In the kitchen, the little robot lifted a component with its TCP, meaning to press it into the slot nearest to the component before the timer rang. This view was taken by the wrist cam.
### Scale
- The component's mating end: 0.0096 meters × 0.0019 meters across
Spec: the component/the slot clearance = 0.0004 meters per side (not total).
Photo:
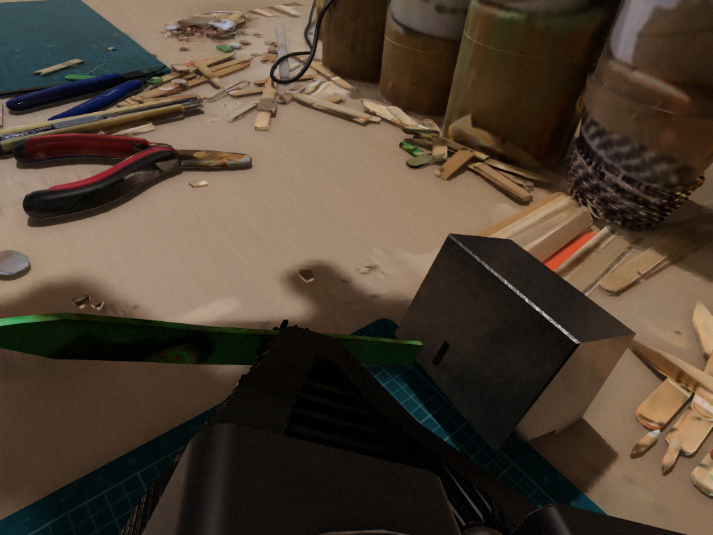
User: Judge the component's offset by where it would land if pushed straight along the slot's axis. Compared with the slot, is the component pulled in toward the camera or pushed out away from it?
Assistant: Pulled in
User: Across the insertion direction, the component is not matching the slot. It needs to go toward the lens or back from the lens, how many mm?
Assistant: Back from the lens, 5 mm.
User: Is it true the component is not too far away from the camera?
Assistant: Yes
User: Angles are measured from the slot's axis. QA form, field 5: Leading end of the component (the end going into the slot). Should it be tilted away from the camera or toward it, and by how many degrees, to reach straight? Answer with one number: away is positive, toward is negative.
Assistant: -3°
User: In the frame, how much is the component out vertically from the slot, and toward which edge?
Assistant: 1 mm, toward the top edge
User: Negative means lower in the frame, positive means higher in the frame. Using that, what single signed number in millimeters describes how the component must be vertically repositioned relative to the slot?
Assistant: -1 mm
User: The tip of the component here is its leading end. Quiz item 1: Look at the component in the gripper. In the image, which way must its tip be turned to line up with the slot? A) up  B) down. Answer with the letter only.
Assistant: A
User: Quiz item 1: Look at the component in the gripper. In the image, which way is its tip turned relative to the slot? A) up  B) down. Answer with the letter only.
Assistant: B
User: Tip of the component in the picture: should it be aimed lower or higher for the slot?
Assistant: higher
